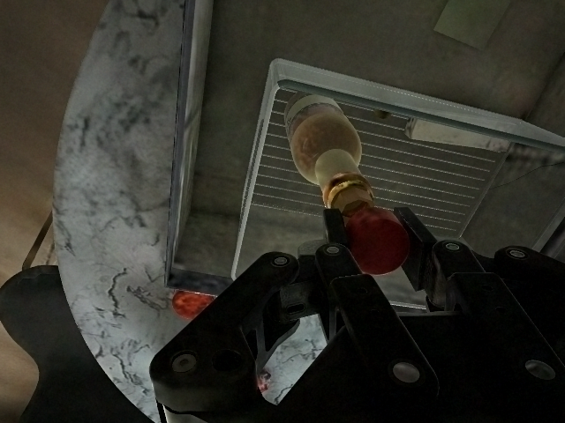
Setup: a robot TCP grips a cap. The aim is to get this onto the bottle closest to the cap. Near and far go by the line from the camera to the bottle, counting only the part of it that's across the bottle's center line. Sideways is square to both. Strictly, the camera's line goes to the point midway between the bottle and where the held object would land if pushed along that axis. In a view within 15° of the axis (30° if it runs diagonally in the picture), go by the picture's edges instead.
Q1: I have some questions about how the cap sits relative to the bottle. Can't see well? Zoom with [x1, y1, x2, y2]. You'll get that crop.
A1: [290, 130, 420, 260]
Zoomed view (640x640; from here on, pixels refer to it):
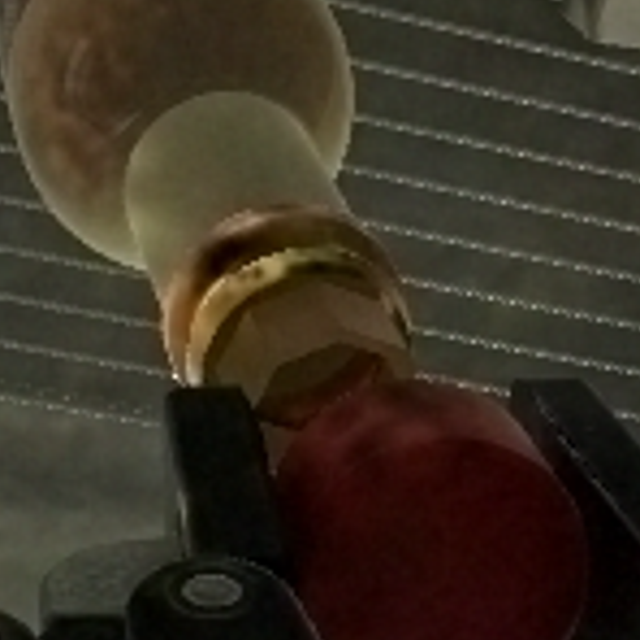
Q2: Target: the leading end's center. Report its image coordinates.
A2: (404,512)
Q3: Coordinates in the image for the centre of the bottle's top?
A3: (331,415)
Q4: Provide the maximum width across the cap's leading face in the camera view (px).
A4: 285 px
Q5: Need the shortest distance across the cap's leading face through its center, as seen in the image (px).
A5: 254 px
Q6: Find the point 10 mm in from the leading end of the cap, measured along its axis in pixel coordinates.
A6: (433,564)
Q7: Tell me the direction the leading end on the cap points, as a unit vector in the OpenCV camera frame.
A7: [0.00, -0.36, 0.93]
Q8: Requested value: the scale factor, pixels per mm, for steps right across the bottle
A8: 10.2
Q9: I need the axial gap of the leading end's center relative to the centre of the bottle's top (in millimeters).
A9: 24.1 mm
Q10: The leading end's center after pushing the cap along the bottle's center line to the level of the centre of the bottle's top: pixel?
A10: (335,373)
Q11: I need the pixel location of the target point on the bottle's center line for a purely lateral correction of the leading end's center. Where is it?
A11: (398,557)
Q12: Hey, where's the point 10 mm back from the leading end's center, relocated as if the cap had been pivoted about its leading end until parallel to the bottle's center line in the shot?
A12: (438,581)
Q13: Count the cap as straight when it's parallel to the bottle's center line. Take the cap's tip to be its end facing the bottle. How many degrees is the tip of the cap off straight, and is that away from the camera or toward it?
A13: 10°, away from the camera
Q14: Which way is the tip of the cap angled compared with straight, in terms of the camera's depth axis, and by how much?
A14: Away from the camera, 10°
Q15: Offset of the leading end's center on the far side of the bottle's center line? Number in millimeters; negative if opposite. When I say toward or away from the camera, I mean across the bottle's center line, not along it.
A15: -4.2
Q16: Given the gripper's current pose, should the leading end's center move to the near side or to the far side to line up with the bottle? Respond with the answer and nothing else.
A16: Far side
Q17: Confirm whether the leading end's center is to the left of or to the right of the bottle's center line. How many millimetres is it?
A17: Right, 2.2 mm
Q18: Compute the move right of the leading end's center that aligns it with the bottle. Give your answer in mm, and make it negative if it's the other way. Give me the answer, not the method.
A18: -2.2
